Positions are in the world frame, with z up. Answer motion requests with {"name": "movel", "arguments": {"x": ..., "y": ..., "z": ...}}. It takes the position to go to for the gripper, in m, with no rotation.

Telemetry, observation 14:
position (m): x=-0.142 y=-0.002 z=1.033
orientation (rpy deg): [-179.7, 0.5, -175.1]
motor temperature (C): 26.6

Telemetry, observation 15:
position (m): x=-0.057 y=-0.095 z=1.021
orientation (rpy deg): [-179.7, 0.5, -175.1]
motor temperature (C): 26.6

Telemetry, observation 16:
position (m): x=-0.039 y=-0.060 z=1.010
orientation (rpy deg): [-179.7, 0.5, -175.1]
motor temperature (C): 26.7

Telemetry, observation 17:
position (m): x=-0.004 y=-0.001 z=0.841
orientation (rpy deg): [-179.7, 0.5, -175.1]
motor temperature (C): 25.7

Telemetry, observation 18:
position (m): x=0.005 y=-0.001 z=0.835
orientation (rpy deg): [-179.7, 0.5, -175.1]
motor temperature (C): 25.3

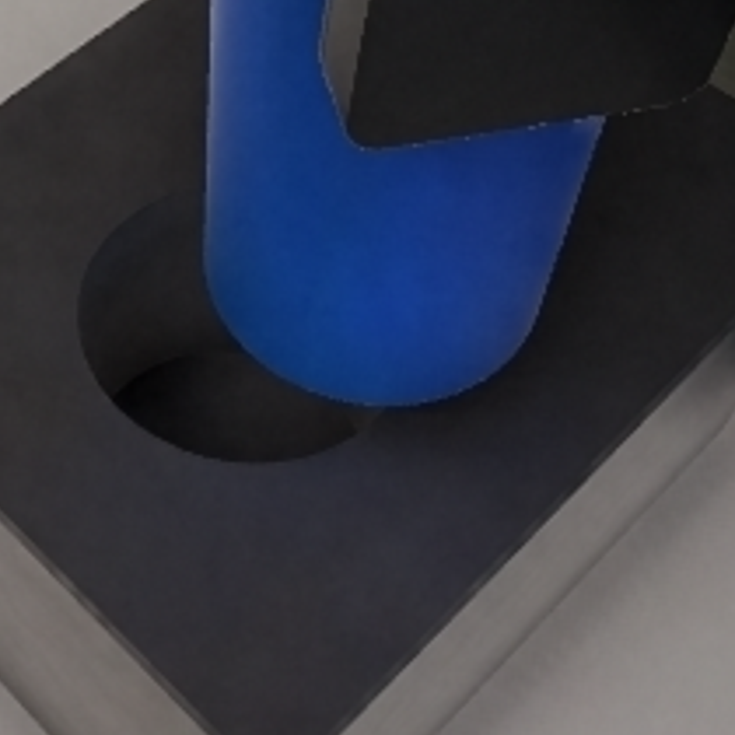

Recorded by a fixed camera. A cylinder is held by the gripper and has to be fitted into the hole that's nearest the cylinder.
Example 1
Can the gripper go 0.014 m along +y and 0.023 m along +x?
{"name": "movel", "arguments": {"x": 0.028, "y": 0.013, "z": 0.835}}
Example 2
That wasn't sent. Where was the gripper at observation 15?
x=-0.057 y=-0.095 z=1.021
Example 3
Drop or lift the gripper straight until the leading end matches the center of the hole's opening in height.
{"name": "movel", "arguments": {"x": 0.005, "y": -0.001, "z": 0.831}}
